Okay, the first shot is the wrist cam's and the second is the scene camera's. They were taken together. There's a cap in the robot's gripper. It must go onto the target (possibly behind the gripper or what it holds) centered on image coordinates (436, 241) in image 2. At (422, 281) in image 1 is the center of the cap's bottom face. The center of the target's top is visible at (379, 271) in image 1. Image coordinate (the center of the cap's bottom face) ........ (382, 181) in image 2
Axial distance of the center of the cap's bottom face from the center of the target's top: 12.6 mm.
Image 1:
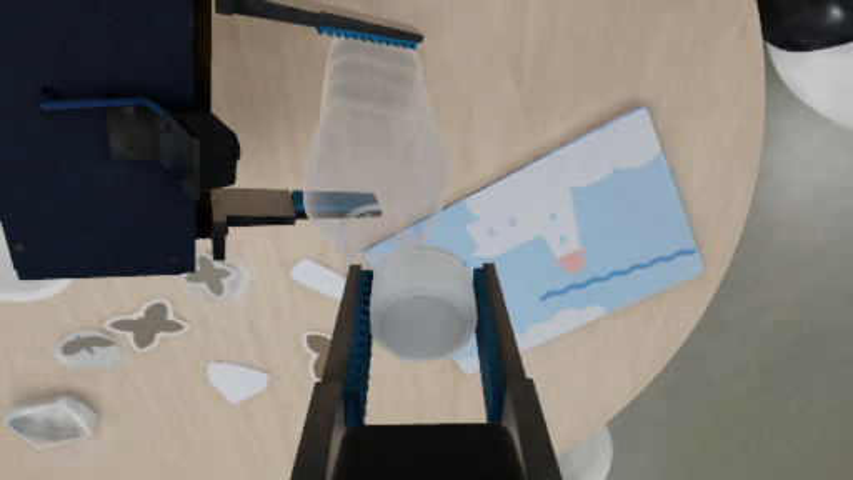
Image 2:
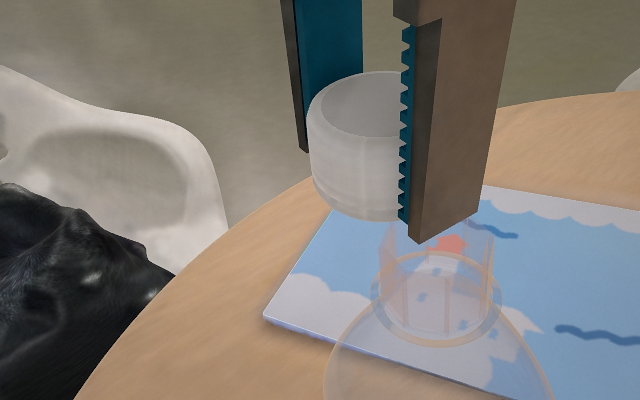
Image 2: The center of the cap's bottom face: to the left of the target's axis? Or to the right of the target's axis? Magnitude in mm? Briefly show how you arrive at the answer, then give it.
Leading end at (382, 181), target at (436, 241)
Gap along the axis ≈ 12.6 mm
Pushed straight on, it lands at (384, 222)
Its miss has a component of 50.9 px left
Scale that way ≈ 4.14 px/mm
Offset = 50.9 / 4.14 = 12.3 mm
Final answer: 12.3 mm left

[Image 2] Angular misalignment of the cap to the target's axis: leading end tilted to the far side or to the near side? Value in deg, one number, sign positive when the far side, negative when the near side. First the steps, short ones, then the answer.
If it were straight, the cap would be seen about 56° from end-on
It's seen about 51° from end-on
Its tail end leans 56 - 51 = 5° to the near side, so its leading end points to the far side
Final answer: +5

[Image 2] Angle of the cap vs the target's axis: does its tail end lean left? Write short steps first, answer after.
Leading end at (382, 181)
20 mm back along its center line: (380, 109)
If it were straight, that would be at (377, 105)
The difference has a component of 3.5 px right
At about 4.59 px/mm, that's 3.5 / 4.59 = 0.8 mm
Its tail end leans asin(0.8 / 20) = 2° that way, so its leading end points left
Final answer: no

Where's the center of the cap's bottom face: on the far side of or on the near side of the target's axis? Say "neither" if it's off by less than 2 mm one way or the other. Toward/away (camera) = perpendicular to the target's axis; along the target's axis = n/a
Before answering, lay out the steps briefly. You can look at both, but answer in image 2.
Image 2: leading end at (382, 181), target at (436, 241)
Image 1: leading end at (422, 281), target at (379, 271)
Let g be the gap along the axis, d the offset away from image 2's camera, and s the offset to the right in image 2
s ≈ -12.3 mm
In image 2 it looks 14.2 mm out along the axis: 0.77 g + 0.64 d + 0.03 s = 14.2
In image 1 it looks 13.7 mm across the axis (right is positive): 0.78 d - 0.62 s = 13.7
Solving: g = 12.4 mm, d = 7.8 mm
Final answer: far side
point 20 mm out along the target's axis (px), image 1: (381, 310)
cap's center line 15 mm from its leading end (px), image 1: (422, 312)
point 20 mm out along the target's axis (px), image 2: (436, 170)
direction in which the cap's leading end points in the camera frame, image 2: [0.08, 0.76, 0.65]
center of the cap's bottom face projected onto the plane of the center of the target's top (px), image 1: (418, 258)
